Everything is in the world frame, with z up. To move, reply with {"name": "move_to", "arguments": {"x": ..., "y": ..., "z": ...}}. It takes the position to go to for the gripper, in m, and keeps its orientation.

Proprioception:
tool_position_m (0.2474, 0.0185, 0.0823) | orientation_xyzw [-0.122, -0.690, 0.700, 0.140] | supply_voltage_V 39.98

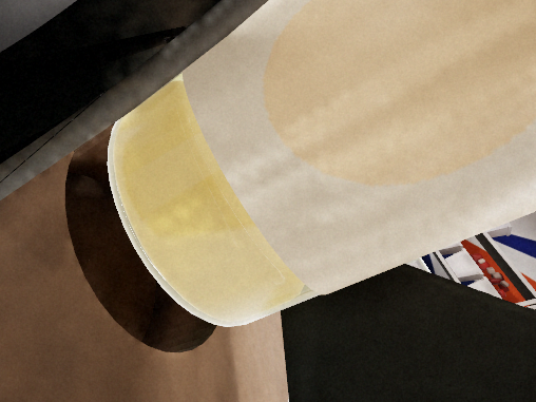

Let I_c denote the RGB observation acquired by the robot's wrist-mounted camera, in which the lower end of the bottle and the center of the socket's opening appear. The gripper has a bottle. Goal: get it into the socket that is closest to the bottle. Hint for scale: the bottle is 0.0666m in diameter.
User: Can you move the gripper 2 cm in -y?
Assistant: {"name": "move_to", "arguments": {"x": 0.2474, "y": -0.0015, "z": 0.0823}}
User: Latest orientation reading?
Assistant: [-0.122, -0.690, 0.700, 0.140]
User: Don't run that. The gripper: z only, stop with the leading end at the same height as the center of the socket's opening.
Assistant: {"name": "move_to", "arguments": {"x": 0.2474, "y": 0.0185, "z": 0.0735}}
